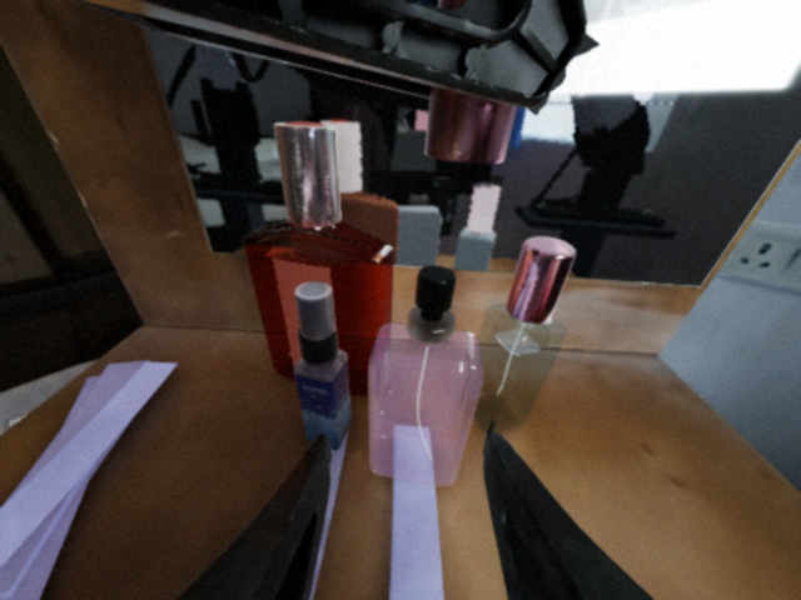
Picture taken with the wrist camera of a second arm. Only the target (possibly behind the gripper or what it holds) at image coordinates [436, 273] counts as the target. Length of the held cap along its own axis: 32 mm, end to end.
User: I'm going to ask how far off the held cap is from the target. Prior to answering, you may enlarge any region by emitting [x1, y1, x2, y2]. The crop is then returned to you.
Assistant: [290, 50, 580, 340]
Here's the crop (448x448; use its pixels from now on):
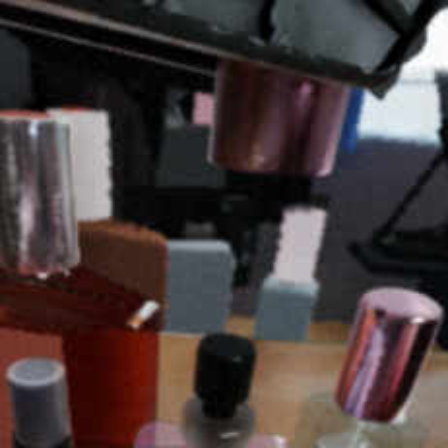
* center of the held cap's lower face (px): [268, 165]
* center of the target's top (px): [227, 344]
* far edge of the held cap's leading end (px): [269, 158]
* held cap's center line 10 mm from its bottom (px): [281, 89]
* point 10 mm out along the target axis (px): [234, 294]
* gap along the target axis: 30.9 mm
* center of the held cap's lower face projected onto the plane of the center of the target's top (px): [241, 342]
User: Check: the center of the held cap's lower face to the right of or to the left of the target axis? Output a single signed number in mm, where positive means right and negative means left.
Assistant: +2.6
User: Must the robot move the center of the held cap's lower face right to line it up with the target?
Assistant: no
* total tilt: 1°
